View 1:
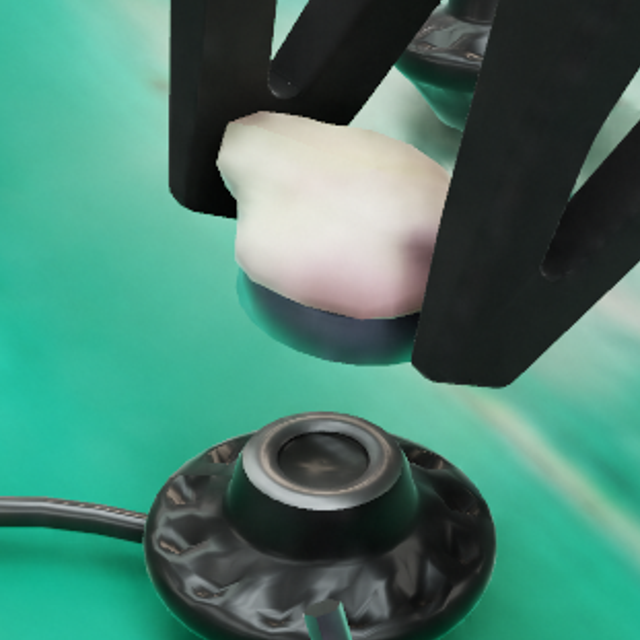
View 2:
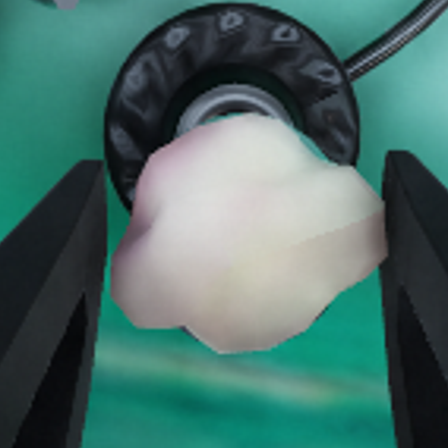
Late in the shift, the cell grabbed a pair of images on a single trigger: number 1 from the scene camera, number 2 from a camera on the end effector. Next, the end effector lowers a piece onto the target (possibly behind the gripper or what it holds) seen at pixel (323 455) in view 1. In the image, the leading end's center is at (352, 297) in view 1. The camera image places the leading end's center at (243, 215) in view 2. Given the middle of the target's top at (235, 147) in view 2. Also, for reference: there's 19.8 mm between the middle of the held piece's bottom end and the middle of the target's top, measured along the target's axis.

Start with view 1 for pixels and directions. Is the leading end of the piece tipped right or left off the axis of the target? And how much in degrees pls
left, 5.5 degrees
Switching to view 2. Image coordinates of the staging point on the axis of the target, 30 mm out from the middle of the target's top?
(247, 204)
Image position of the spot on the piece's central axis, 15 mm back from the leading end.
(240, 265)
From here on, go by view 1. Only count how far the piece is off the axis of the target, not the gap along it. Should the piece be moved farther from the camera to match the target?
No
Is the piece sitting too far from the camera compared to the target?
Yes
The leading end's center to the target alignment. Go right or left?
left
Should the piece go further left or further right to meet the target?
left
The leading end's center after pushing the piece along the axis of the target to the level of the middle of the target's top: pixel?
(349, 440)
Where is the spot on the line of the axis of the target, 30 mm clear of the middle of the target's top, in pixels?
(326, 230)
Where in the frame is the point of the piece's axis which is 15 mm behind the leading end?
(369, 179)
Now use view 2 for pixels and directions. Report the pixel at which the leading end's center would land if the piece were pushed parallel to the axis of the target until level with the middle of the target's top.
(236, 176)
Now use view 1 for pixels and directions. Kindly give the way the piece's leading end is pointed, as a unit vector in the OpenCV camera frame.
[-0.22, 0.75, 0.63]
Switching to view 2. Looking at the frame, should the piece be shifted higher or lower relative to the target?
Higher
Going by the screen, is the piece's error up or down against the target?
The error is down on the screen.
